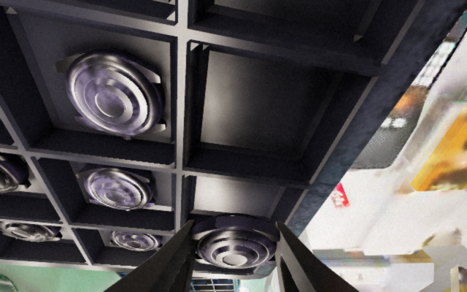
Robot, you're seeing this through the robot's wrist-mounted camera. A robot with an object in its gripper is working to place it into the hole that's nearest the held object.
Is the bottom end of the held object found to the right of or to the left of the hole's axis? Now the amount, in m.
left, 0.0009 m
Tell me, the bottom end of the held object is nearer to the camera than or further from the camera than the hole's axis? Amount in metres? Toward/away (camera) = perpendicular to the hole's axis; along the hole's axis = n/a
nearer, 0.0123 m
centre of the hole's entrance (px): [236, 214]
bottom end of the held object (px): [235, 233]
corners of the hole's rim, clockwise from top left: [182, 174], [307, 189], [275, 243], [180, 234]
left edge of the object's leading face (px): [196, 233]
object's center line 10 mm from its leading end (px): [235, 254]
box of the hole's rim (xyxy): [180, 174, 307, 243]
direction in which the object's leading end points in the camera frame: [0.02, -0.62, 0.78]
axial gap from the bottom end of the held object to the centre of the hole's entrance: 0.0191 m
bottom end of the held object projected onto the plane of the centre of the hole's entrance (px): [235, 202]
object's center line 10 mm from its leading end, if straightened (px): [235, 254]
